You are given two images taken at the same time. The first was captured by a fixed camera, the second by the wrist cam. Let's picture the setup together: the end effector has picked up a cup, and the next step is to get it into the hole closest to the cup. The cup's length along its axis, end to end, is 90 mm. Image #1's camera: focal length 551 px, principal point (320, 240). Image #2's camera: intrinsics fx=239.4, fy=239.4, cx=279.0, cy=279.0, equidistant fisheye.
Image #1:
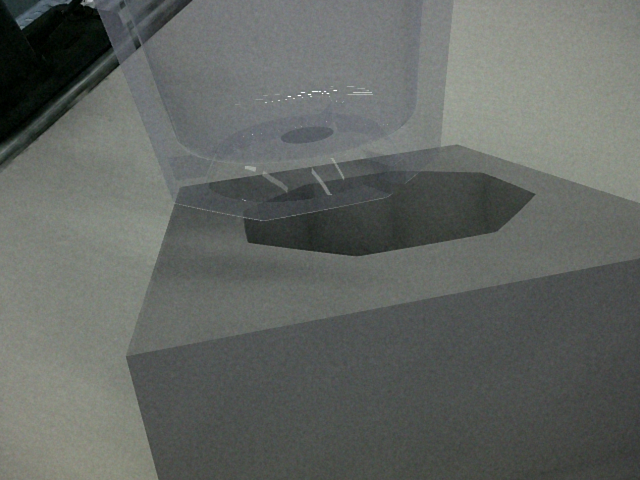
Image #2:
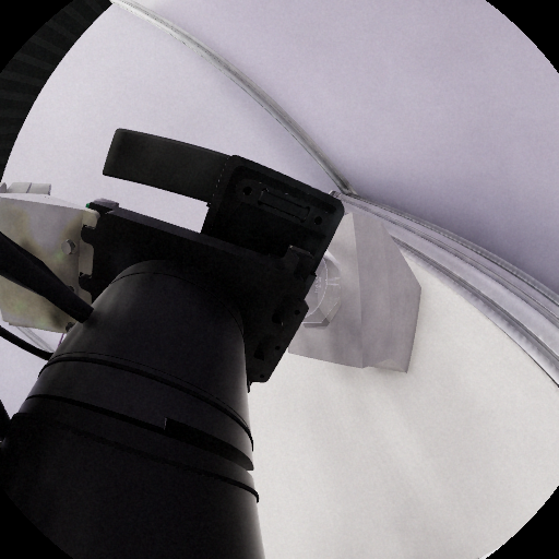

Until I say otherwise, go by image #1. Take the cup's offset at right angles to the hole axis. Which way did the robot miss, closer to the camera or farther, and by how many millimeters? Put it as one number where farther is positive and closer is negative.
-6 mm
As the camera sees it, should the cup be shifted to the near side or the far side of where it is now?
the far side
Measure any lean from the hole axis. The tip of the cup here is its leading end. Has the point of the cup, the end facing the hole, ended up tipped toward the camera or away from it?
Away from it
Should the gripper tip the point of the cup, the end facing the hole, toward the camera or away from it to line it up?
Toward the camera
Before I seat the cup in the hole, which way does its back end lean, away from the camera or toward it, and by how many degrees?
Toward the camera, by 9 degrees.
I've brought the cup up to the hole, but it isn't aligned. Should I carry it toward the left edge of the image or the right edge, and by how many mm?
The right edge, 18 mm
